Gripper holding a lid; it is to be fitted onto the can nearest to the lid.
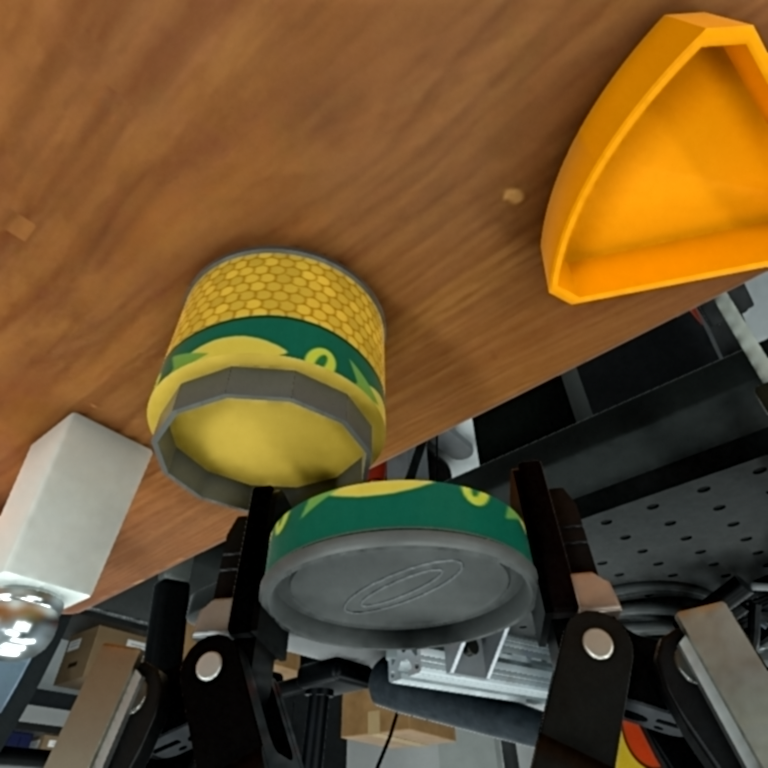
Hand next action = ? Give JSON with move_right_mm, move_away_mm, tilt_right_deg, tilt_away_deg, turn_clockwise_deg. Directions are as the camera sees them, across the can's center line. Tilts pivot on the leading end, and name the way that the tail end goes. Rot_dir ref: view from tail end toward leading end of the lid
{"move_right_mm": -34.8, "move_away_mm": -5.8, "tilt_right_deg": 0, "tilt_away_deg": 1, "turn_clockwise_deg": 0}
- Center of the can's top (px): (265, 463)
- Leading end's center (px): (397, 549)
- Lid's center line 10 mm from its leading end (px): (399, 589)
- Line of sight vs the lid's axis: 65°
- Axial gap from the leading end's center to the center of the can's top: 19 mm
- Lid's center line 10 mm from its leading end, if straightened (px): (399, 590)
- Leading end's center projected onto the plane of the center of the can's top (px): (395, 481)
